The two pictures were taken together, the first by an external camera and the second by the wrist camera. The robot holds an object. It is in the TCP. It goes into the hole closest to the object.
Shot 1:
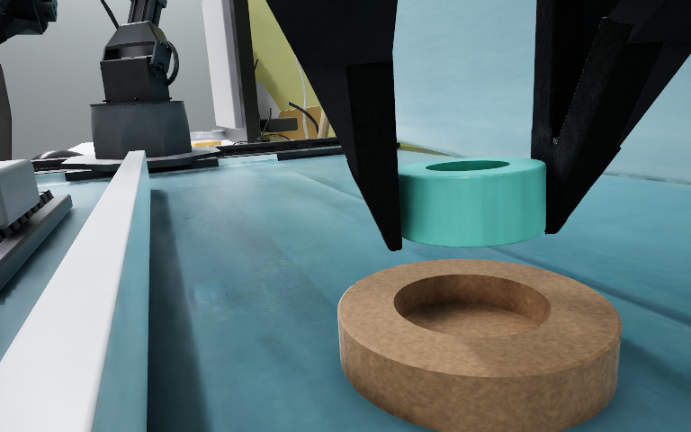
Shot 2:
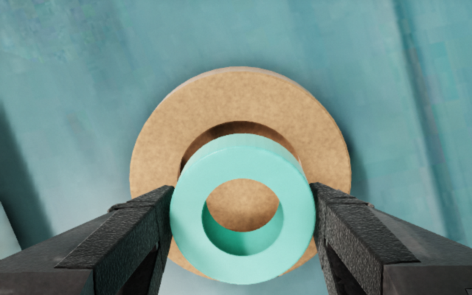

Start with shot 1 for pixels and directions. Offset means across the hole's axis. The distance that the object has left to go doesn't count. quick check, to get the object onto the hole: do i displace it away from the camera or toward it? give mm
toward the camera, 2.3 mm
